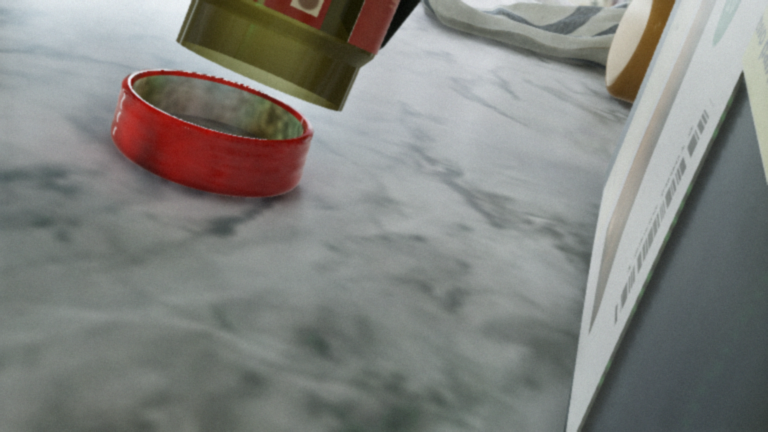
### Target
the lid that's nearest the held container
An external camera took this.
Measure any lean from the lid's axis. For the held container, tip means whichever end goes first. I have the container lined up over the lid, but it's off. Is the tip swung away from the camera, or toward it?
Toward the camera.

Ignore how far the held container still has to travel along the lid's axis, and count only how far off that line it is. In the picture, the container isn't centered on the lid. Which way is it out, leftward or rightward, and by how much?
Rightward, 6.9 mm

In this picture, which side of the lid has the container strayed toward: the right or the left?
It has strayed toward the right.

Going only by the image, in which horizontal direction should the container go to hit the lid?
Leftward

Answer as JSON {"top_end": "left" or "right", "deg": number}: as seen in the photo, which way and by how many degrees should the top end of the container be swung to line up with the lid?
{"top_end": "left", "deg": 7}

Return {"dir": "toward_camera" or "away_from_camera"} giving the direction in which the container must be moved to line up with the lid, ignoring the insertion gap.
{"dir": "toward_camera"}
